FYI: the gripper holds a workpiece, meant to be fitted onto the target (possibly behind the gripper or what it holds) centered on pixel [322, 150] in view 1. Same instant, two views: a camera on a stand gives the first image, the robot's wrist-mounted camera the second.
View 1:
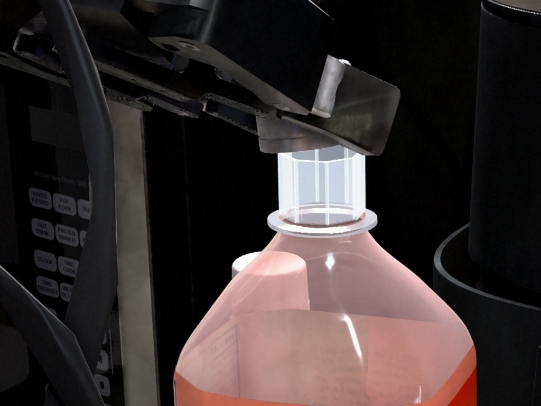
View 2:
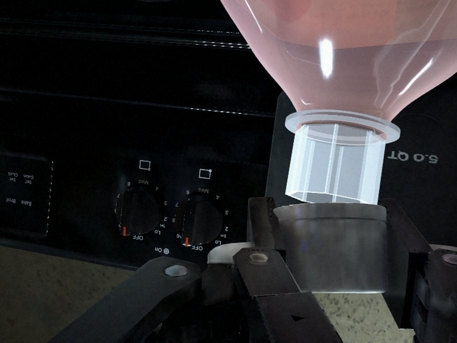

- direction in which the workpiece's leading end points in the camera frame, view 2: [0.00, -0.98, 0.22]
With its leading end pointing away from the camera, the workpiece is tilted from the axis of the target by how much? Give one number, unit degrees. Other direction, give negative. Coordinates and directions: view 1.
-7
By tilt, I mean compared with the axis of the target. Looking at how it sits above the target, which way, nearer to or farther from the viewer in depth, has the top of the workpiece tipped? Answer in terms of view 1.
Away from the viewer
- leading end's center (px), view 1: (312, 144)
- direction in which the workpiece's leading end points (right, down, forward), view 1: [0.17, 0.97, 0.16]
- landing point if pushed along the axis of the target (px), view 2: (329, 198)
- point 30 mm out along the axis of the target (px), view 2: (314, 304)
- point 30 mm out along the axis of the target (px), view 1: (319, 53)
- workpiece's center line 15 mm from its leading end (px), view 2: (330, 262)
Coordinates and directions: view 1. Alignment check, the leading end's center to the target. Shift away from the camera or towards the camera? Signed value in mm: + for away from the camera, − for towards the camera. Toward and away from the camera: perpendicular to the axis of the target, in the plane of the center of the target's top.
3
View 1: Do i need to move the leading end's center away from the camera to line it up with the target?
yes
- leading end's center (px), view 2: (327, 209)
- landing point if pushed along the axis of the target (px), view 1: (313, 153)
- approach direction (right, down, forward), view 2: [0.17, -0.97, 0.18]
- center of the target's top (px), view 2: (329, 201)
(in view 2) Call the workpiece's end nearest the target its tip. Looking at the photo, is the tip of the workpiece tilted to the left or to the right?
To the left.
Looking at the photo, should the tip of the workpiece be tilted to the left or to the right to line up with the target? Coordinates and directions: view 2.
To the right.
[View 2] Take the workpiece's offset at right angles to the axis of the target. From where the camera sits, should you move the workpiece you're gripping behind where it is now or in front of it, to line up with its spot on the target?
Behind
